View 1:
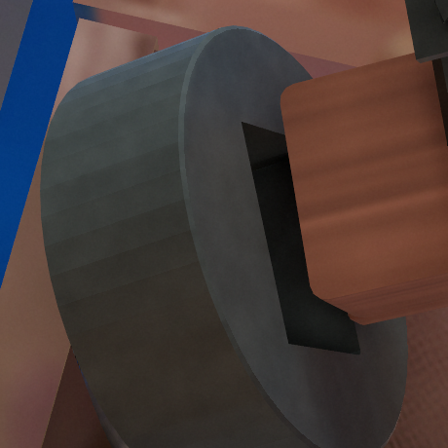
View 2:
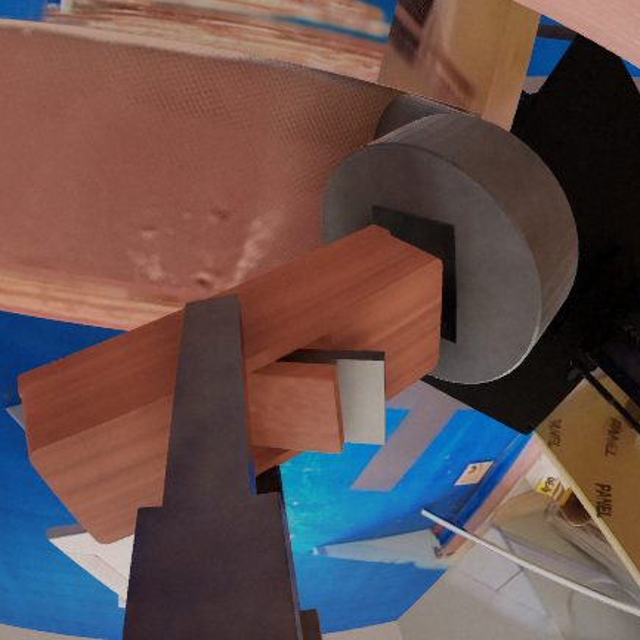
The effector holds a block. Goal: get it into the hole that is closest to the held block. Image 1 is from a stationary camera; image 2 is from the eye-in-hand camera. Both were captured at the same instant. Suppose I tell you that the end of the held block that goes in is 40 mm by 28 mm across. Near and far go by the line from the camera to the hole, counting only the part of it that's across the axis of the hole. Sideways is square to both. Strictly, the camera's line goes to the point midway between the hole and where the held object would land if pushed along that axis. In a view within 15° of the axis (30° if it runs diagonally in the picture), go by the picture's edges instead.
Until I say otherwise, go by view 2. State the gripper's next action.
Swing the block's tail end 8° toward the bottom of the picture and 4° toward the viewer, pivoting on its leading end. Twist it 2° anticlockwise, as seen from its tail end. Shift the block 3 mm toward the top of the picture and 3 mm toward the viewer. Then guide it straight in.
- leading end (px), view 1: (319, 209)
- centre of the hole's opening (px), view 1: (302, 240)
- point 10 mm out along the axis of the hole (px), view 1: (350, 224)
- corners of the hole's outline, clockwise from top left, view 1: (241, 121), (314, 144), (361, 355), (288, 343)
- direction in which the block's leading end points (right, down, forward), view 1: [-0.91, 0.23, 0.35]
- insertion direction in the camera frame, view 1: [-0.83, 0.30, 0.48]
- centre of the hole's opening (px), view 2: (415, 275)
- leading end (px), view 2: (407, 295)
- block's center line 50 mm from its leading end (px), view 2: (263, 373)
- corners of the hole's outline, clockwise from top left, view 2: (371, 204), (454, 225), (456, 343), (384, 312)
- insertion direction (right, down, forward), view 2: [0.78, -0.41, 0.47]
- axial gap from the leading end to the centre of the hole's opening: 5 mm
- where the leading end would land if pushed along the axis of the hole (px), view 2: (417, 287)
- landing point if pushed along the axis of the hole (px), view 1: (296, 216)
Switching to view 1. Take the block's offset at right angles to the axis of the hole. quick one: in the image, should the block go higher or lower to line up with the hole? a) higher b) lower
b
